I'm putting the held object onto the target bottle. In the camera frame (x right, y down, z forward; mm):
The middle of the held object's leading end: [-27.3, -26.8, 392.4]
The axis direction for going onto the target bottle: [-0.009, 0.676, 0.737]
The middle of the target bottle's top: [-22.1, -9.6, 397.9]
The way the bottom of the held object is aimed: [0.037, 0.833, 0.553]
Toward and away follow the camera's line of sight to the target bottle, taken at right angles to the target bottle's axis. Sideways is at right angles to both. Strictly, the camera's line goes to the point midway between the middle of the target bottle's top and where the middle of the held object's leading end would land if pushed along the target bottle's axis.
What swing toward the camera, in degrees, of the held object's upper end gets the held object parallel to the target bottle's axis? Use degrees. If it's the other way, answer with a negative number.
14.1
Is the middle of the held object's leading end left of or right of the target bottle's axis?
left
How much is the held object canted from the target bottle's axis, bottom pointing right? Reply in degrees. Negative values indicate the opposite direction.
1.5
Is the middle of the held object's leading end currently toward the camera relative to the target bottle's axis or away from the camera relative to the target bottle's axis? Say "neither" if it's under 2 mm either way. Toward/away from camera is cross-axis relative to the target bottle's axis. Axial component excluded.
away
